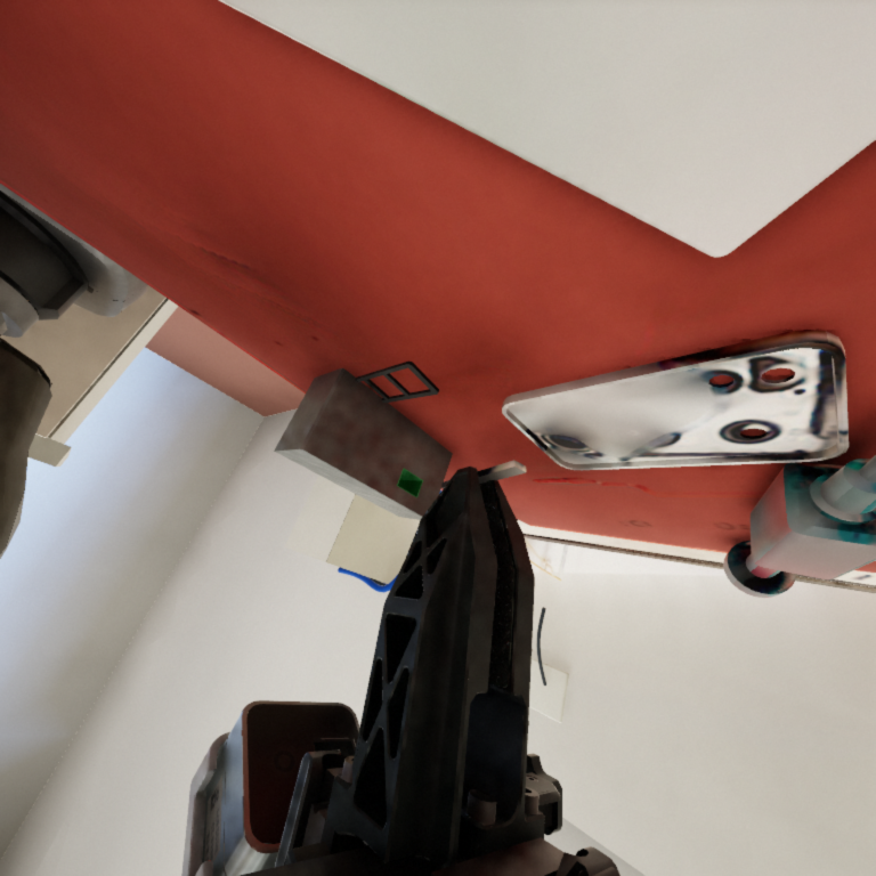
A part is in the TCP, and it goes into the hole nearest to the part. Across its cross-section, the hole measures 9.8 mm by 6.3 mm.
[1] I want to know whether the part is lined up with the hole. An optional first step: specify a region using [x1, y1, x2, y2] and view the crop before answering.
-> [360, 400, 510, 550]
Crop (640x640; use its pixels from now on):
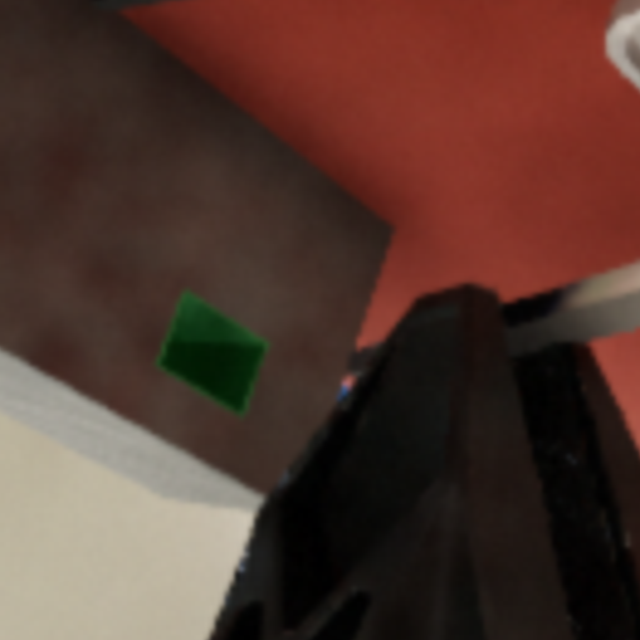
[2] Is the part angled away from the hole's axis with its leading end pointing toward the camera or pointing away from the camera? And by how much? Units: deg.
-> Away, 3°
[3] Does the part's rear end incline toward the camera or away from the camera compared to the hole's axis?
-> Toward
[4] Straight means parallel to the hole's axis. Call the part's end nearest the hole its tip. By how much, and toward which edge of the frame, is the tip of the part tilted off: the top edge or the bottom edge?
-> 13° toward the bottom edge
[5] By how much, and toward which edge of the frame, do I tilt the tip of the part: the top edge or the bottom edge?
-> 13° toward the top edge
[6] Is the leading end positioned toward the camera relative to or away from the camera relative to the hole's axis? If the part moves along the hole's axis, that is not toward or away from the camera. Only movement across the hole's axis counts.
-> Away
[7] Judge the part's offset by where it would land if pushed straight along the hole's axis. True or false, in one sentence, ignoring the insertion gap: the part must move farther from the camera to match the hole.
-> False, it must not move farther from the camera.
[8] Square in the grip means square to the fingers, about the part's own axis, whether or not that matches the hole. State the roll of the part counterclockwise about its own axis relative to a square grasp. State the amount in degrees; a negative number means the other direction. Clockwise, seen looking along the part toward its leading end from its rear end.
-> 6
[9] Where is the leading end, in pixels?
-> x=361, y=376
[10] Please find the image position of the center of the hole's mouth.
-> x=214, y=354
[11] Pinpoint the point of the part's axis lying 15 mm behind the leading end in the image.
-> x=504, y=336
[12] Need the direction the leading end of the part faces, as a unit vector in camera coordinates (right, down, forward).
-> [-0.67, 0.29, 0.68]
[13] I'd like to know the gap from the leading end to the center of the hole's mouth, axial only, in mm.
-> 13 mm
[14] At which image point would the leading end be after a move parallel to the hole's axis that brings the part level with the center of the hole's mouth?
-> x=248, y=370
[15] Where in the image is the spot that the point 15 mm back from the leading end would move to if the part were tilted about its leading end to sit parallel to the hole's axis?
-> x=514, y=385
